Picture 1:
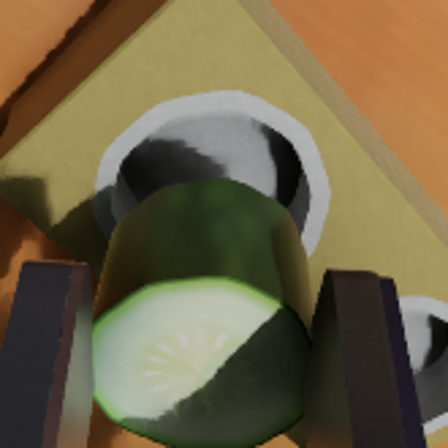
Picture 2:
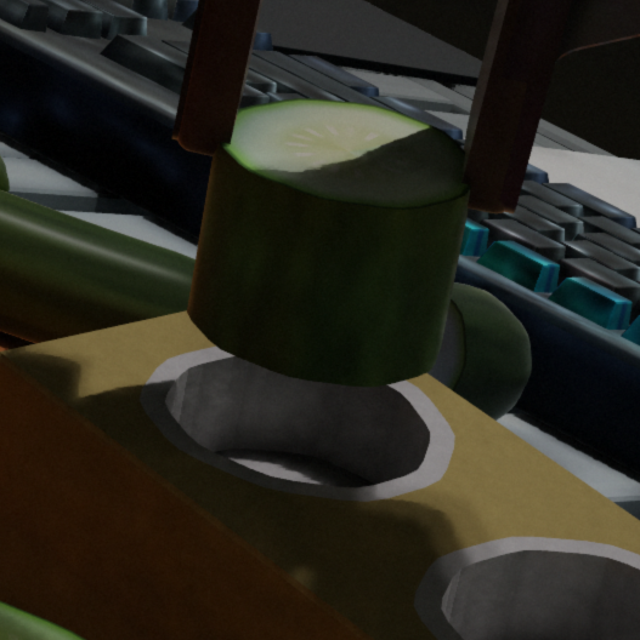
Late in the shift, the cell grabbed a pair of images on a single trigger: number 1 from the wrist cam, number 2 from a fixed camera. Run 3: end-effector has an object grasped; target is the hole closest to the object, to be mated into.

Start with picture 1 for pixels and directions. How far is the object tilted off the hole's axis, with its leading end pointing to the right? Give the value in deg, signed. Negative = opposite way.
1
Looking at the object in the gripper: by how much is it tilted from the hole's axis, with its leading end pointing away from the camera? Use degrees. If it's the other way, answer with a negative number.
1
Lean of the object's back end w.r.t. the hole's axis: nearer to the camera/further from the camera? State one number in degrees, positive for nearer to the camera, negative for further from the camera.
1
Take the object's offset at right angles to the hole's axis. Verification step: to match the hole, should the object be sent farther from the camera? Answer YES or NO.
NO
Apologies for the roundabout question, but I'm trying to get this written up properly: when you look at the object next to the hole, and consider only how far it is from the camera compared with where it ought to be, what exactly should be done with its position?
Move it closer to the camera
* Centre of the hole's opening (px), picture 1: [211, 204]
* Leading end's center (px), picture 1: [206, 268]
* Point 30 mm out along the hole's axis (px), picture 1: [207, 324]
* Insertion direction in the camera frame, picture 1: [0.06, -0.62, 0.78]
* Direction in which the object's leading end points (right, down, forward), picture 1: [0.08, -0.61, 0.79]
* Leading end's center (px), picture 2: [316, 325]
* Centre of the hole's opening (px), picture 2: [300, 417]
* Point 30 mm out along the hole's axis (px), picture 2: [345, 197]
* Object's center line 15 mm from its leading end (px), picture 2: [337, 211]
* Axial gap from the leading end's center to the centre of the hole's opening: 14.0 mm
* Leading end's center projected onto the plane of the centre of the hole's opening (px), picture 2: [296, 427]
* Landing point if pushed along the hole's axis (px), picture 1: [208, 217]
